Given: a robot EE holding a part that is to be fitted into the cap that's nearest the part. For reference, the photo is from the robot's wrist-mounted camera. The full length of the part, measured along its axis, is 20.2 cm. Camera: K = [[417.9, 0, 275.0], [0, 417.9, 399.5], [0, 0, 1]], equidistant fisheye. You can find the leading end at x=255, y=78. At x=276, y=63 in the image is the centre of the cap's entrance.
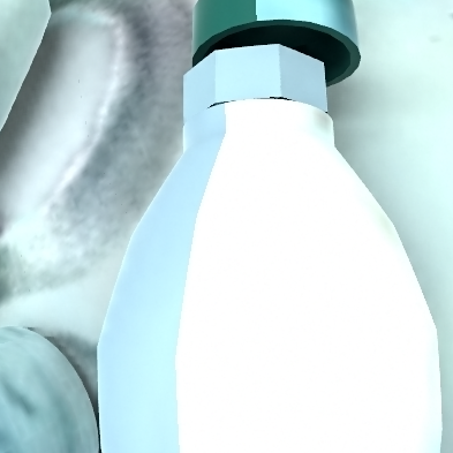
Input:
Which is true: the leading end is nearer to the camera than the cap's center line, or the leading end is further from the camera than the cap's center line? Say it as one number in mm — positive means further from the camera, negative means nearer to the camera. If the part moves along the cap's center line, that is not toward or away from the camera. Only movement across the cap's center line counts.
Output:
-0.3

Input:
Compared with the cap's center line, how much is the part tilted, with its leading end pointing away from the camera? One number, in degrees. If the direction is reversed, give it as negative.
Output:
0
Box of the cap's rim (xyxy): [201, 25, 351, 91]
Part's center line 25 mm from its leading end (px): x=260, y=190
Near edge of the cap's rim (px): x=276, y=24
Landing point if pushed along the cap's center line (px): x=255, y=63
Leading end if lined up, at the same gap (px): x=277, y=78
